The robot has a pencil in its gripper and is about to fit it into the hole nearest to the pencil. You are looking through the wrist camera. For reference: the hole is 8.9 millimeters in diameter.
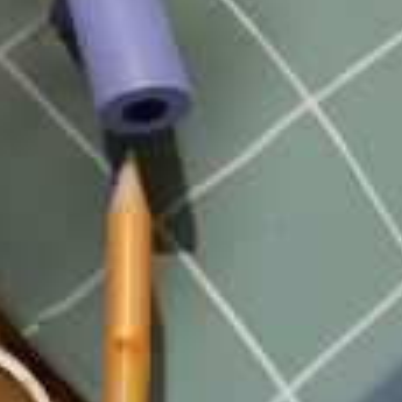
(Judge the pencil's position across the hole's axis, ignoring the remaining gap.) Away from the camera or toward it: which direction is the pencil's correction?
Toward the camera.
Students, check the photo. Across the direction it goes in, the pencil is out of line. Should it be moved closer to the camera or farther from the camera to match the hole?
Closer
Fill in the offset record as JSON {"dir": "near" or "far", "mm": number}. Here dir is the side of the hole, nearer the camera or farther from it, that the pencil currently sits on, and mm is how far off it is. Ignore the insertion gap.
{"dir": "far", "mm": 3}
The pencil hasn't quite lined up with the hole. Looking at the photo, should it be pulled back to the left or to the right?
It should be pulled back to the right.
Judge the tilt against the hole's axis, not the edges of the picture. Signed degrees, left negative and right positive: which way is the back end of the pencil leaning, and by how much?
-12°
